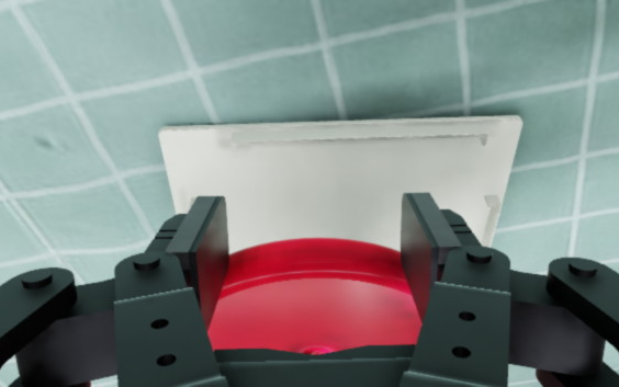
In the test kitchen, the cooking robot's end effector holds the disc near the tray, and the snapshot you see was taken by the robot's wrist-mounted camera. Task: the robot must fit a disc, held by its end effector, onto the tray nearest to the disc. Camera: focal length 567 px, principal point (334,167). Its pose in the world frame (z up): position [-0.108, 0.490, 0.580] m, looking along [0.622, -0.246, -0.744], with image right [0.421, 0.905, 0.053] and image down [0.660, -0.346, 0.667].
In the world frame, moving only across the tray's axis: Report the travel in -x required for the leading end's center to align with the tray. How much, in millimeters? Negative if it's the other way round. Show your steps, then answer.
Move right ≈ 11.9 mm, along [0.39, 0.92, 0.00]
Move away from the camera ≈ 13.7 mm, along [0.92, -0.39, 0.00]
x: 11.9 × 0.39 + 13.7 × 0.92 = 17.2 mm
Answer: -17.2
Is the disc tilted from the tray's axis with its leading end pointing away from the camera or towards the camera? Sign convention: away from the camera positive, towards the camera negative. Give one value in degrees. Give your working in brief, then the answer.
Leading end at (316,325)
10 mm back along its center line: (316,352)
If it were straight, that would be at (316,352)
The difference has a component of 0.4 px away from the camera
At about 1.61 px/mm, that's 0.4 / 1.61 = 0.2 mm
Its back end leans asin(0.2 / 10) = 1° that way, so its leading end points towards the camera
Answer: -1
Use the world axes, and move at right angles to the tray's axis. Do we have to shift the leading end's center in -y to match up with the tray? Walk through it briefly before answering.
Move right ≈ 11.9 mm, along [0.39, 0.92, 0.00]
Move away from the camera ≈ 13.7 mm, along [0.92, -0.39, 0.00]
y: 11.9 × 0.92 + 13.7 × -0.39 = 5.6 mm
Answer: No
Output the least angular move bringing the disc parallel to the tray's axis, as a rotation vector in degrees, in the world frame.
[-2, -1, 0]
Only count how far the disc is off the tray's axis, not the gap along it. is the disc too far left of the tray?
yes
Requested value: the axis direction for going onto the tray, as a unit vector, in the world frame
[0.00, 0.00, -1.00]
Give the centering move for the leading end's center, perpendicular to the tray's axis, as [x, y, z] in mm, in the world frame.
[17.3, 5.5, 0.0]
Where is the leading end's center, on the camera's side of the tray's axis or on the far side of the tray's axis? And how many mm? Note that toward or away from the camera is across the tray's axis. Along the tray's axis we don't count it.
Camera's side, 13.7 mm
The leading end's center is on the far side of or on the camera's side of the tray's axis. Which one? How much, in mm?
Camera's side, 13.7 mm
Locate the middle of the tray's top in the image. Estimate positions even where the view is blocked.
(340,214)
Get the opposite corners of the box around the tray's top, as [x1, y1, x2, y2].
[149, 117, 529, 290]
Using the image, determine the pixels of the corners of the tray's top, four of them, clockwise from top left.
(149,130), (529,117), (483,277), (193,290)
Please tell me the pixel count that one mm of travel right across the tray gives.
2.3
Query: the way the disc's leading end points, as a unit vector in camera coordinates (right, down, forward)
[-0.03, -0.68, 0.73]
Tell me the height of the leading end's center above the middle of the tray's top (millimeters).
63.9 mm
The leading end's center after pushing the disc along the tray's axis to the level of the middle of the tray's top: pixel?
(311,194)
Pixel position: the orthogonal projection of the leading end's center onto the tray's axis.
(351,344)
